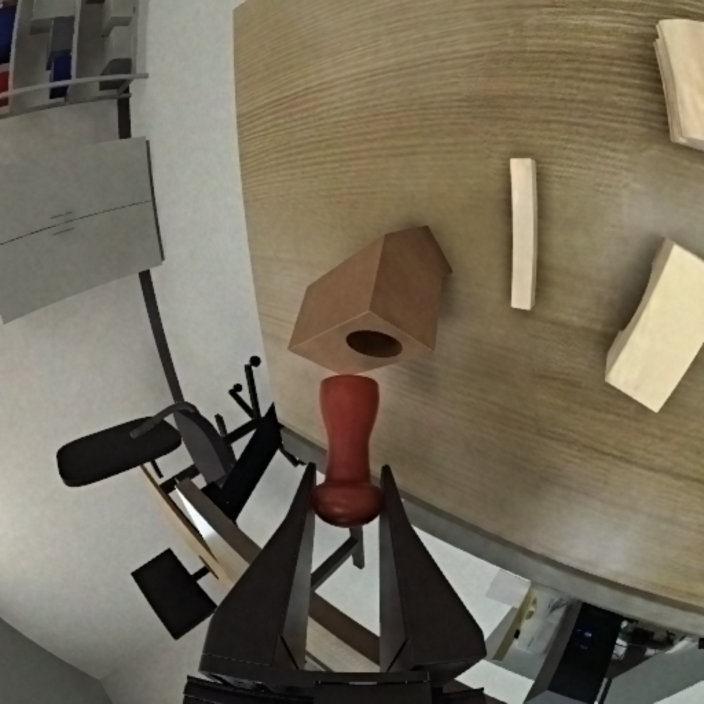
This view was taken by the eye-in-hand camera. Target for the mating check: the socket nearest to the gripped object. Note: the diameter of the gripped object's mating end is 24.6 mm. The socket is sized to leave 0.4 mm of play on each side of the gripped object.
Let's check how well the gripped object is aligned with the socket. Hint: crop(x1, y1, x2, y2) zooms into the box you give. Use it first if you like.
crop(190, 300, 510, 620)
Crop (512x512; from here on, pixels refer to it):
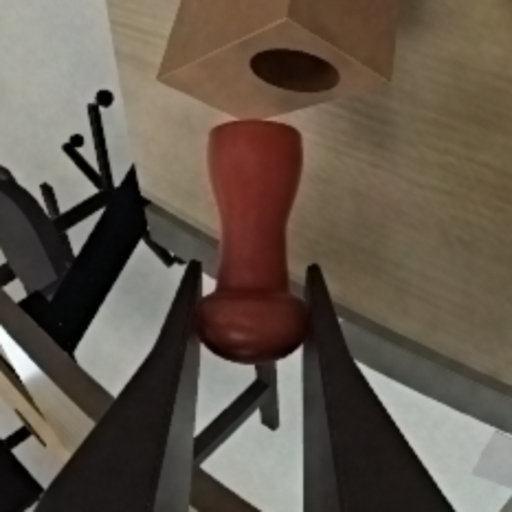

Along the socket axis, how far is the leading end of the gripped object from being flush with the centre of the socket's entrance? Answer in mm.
21.4 mm

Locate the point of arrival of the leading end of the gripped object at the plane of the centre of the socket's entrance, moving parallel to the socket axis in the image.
(271, 61)

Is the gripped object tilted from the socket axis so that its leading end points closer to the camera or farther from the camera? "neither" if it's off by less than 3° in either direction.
neither

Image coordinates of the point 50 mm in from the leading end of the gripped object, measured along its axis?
(251, 333)

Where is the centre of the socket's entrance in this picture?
(294, 72)

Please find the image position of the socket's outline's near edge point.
(299, 51)

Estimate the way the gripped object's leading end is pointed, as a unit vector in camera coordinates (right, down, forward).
[0.01, -0.92, 0.40]

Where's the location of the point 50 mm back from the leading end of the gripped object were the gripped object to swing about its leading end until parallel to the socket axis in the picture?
(212, 328)

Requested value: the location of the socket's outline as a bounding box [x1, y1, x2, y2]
[249, 48, 340, 92]

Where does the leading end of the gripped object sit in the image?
(255, 134)

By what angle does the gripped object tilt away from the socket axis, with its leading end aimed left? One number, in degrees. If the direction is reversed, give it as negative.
10.8

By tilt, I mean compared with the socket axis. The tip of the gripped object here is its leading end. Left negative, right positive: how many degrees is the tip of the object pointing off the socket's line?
-10.8°

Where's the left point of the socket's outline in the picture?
(249, 62)
